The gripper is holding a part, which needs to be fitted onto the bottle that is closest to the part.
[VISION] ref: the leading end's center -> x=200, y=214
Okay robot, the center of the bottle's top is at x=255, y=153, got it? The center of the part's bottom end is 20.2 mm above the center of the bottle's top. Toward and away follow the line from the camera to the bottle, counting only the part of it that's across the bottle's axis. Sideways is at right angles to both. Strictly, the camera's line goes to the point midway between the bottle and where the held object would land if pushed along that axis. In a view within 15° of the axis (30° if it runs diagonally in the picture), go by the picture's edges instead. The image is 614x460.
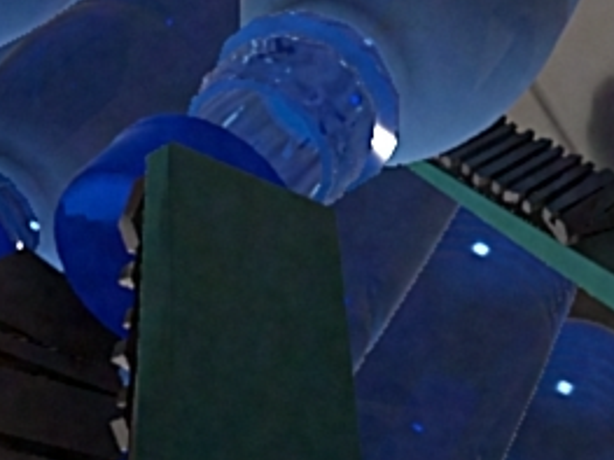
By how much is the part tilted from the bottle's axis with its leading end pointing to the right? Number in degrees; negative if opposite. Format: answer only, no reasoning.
0.0
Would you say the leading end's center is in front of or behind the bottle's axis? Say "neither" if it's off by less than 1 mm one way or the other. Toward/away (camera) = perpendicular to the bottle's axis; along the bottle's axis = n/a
in front
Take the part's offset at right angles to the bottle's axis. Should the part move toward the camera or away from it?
away
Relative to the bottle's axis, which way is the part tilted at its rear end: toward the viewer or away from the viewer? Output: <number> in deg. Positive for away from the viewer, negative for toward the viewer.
0.7
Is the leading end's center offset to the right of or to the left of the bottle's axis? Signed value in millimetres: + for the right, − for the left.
1
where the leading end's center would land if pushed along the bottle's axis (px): x=271, y=143
